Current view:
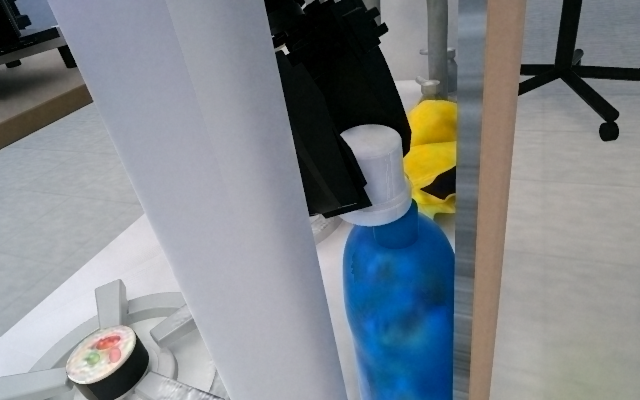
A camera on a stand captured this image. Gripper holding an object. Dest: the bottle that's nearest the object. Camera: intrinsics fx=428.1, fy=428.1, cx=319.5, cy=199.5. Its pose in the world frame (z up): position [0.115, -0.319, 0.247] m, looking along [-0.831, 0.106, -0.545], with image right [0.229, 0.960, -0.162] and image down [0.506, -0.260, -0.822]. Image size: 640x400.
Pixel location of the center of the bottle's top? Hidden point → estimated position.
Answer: (393, 205)

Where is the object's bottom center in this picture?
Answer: (372, 201)

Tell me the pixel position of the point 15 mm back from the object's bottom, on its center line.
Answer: (369, 163)

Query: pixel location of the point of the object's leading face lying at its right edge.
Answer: (411, 198)

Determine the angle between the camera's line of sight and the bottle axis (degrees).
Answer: 54.8 degrees

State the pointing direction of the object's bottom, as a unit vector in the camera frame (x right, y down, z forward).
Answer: [0.14, 0.80, 0.59]

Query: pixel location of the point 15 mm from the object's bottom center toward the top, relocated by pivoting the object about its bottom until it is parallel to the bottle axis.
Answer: (367, 162)

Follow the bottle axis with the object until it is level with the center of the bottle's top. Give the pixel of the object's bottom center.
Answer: (373, 210)

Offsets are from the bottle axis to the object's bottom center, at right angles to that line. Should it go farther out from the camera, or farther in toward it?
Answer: Farther out from the camera, 1.2 mm.

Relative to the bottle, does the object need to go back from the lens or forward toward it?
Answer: Back from the lens, 1.2 mm.

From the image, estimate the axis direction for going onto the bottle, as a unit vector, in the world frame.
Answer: [0.00, 0.00, -1.00]

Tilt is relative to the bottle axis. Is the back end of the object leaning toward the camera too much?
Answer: Yes

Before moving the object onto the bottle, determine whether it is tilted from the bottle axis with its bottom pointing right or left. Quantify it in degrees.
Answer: Left, 1.7 degrees

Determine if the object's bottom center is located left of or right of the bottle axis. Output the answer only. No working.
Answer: Left

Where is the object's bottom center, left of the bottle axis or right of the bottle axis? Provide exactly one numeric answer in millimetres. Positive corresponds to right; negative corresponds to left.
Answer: -7.0
